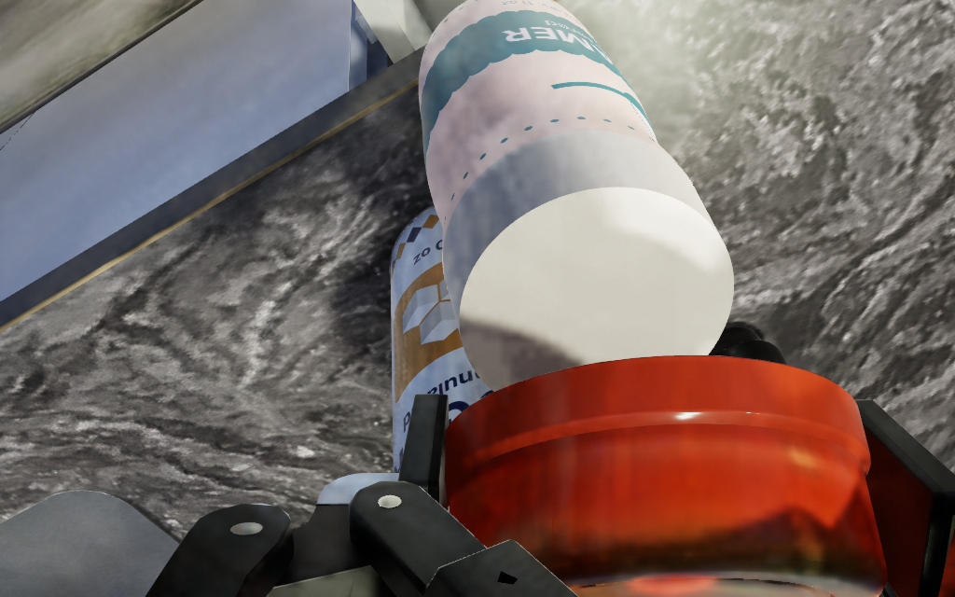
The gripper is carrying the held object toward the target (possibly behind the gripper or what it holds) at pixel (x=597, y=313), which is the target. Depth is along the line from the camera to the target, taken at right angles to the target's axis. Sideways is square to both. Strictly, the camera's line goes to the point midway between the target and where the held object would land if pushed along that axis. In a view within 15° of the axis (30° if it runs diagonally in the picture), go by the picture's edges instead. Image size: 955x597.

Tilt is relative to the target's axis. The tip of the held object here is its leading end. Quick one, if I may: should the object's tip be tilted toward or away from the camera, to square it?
Away
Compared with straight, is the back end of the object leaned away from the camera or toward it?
Away from the camera
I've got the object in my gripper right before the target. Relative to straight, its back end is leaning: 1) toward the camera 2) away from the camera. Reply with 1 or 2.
2
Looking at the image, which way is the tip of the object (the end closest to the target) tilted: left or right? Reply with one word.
right
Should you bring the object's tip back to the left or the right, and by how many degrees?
The left, 14°
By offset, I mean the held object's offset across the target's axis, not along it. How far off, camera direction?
4.7 mm too far from the camera.
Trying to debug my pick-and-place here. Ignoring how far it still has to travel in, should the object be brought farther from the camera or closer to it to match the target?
Closer
